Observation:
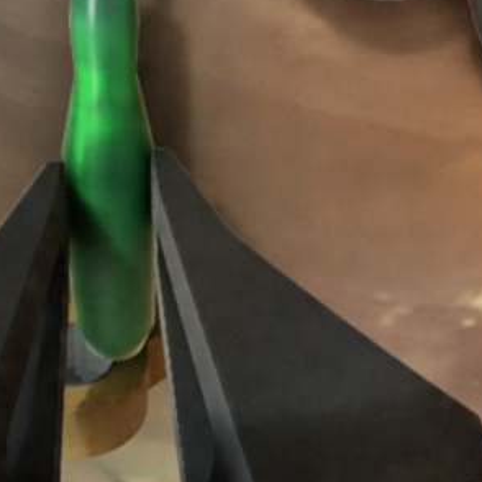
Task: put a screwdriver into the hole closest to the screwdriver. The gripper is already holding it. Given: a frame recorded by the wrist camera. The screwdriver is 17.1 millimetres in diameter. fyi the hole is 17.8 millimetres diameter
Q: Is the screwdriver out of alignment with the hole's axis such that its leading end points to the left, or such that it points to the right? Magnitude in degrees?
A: 1° right
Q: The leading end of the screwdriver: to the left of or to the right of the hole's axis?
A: Right
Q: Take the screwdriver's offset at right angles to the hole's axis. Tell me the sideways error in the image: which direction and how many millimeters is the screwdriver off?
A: Right, 10 mm
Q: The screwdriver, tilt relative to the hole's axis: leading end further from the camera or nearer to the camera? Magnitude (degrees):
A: 0°
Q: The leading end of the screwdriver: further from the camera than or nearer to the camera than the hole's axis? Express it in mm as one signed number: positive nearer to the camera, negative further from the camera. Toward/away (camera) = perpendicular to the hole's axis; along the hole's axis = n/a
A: -2
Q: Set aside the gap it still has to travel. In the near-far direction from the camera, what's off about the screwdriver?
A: It's too far from the camera.
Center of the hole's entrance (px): (72, 353)
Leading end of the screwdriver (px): (115, 342)
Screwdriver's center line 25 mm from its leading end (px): (112, 263)
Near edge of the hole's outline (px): (73, 384)
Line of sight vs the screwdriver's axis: 41°
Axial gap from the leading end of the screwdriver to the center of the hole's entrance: 1 mm
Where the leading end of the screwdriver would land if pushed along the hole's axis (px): (115, 346)
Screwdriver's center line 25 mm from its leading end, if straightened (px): (114, 263)
